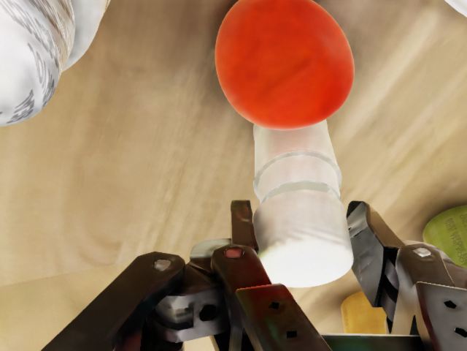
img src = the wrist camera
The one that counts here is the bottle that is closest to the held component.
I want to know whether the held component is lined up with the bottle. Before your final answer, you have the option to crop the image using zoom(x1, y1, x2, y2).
zoom(230, 150, 400, 320)
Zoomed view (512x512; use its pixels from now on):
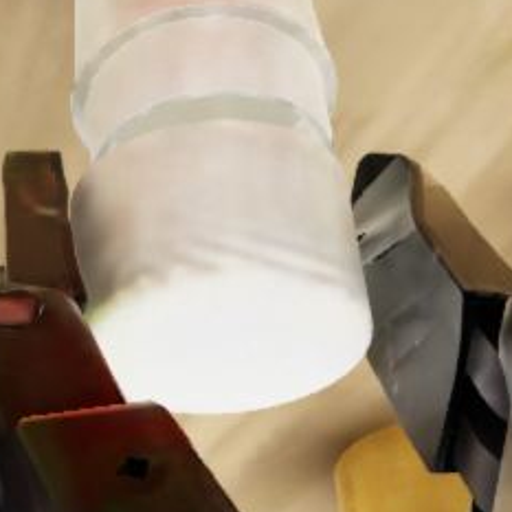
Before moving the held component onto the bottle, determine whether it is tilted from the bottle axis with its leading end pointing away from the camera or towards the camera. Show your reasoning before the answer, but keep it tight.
Leading end at (207,203)
20 mm back along its center line: (227,354)
If it were straight, that would be at (223,344)
The difference has a component of 11.4 px away from the camera
At about 5.21 px/mm, that's 11.4 / 5.21 = 2.2 mm
Its tail end leans asin(2.2 / 20) = 6° that way, so its leading end points towards the camera
Answer: Towards
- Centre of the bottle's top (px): (213,176)
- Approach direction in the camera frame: [0.01, -0.70, 0.71]
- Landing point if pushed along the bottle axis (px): (204,179)
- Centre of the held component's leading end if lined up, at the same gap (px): (216,200)
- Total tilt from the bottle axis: 6°
